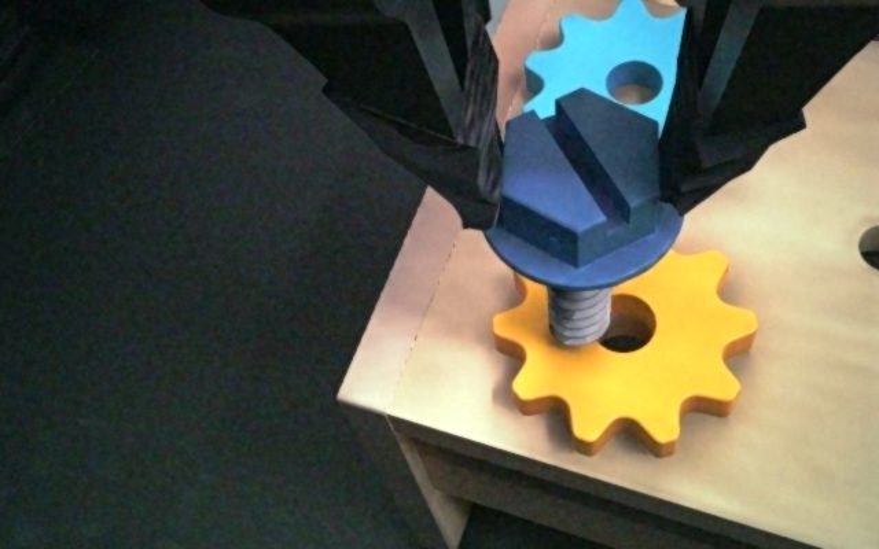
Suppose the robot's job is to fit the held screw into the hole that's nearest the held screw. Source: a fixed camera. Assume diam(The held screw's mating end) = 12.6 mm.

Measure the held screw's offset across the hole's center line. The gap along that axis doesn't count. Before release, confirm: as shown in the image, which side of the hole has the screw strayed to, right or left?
Left
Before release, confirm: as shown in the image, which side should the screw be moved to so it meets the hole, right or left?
Right
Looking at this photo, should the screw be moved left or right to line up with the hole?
It should be moved right.
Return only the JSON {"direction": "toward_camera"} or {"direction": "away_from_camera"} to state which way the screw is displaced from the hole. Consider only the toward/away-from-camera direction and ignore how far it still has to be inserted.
{"direction": "toward_camera"}
